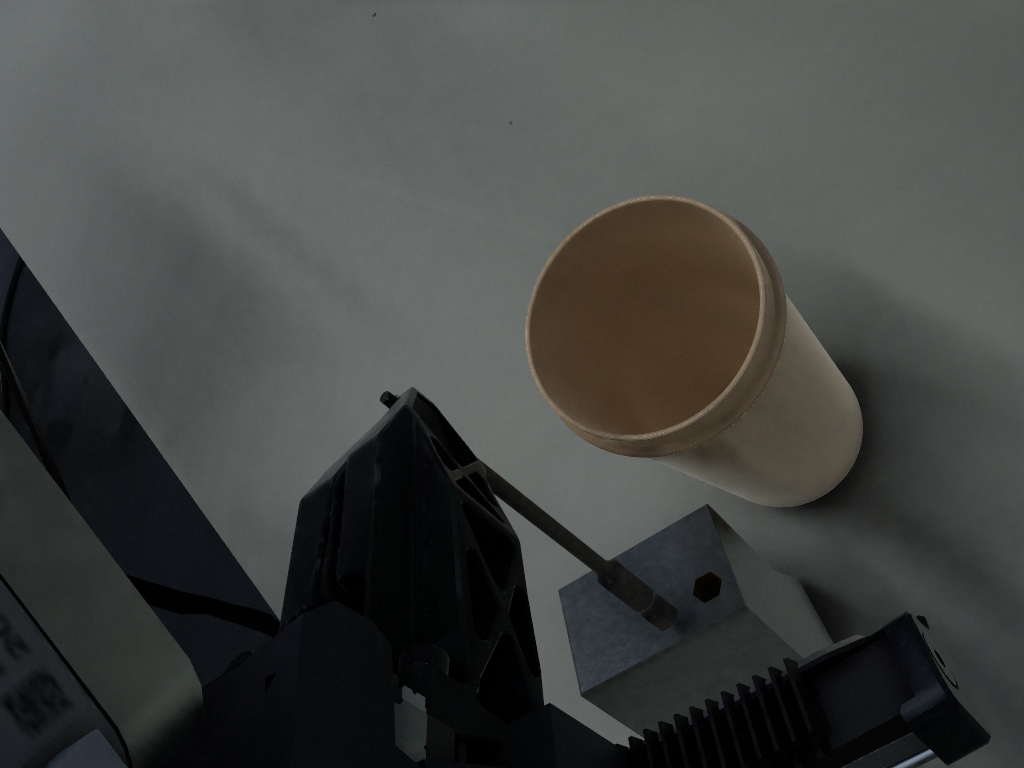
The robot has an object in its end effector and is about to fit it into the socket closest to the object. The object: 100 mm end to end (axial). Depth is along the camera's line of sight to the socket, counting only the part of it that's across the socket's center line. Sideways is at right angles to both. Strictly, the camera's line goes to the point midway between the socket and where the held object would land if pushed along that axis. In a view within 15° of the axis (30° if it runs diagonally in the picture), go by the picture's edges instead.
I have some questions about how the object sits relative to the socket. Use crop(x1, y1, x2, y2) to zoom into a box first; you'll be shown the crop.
crop(580, 540, 760, 720)
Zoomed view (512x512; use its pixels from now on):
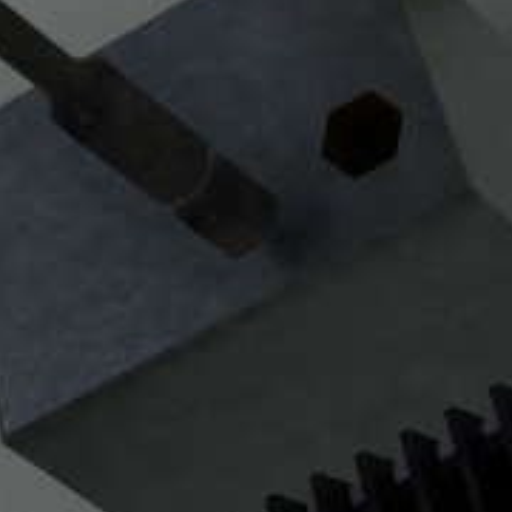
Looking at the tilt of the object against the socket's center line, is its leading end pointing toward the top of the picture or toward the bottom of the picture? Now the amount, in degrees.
1° up
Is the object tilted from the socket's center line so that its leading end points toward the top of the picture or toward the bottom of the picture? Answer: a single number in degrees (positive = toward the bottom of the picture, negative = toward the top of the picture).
-1
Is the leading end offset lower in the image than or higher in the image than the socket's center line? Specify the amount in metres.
0.0119 m lower
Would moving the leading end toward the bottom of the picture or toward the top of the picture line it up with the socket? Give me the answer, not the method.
up
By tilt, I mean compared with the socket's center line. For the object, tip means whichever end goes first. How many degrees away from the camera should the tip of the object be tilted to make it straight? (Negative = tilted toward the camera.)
-2°
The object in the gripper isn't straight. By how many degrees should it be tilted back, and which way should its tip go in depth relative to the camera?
2°, tip toward the camera
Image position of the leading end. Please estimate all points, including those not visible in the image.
(247, 223)
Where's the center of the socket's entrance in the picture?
(362, 133)
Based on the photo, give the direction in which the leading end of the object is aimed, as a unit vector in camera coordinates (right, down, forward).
[0.59, 0.53, 0.60]
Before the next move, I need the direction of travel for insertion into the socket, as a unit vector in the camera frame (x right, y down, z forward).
[0.60, 0.55, 0.58]
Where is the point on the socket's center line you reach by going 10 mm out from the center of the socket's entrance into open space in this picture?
(303, 80)
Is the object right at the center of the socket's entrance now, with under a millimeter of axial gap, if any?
no
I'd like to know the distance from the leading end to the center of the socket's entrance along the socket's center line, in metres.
0.0053
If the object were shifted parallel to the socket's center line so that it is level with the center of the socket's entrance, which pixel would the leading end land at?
(279, 249)
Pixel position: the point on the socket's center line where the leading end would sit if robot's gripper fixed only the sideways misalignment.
(331, 106)
